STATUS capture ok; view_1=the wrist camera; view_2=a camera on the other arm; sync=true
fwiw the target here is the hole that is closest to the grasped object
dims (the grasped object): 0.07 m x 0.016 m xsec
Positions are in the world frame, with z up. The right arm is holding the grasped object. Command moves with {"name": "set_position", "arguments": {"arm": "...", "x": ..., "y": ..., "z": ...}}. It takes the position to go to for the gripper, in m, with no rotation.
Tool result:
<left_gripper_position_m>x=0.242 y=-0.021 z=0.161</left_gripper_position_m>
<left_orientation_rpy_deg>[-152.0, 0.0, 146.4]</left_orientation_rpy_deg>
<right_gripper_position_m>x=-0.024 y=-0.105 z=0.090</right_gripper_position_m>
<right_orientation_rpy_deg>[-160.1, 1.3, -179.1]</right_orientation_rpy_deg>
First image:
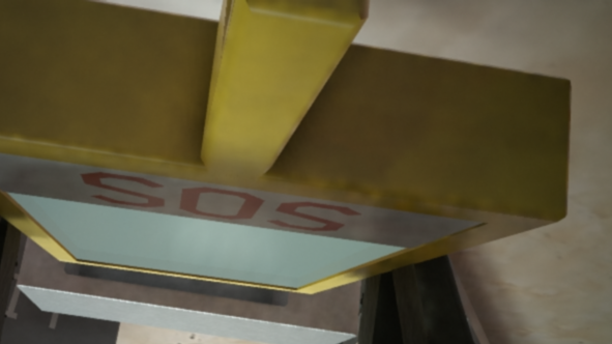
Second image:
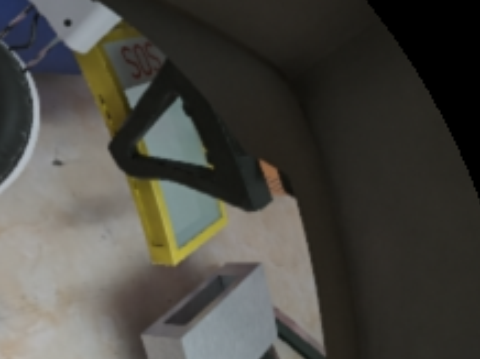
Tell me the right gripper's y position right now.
-0.105
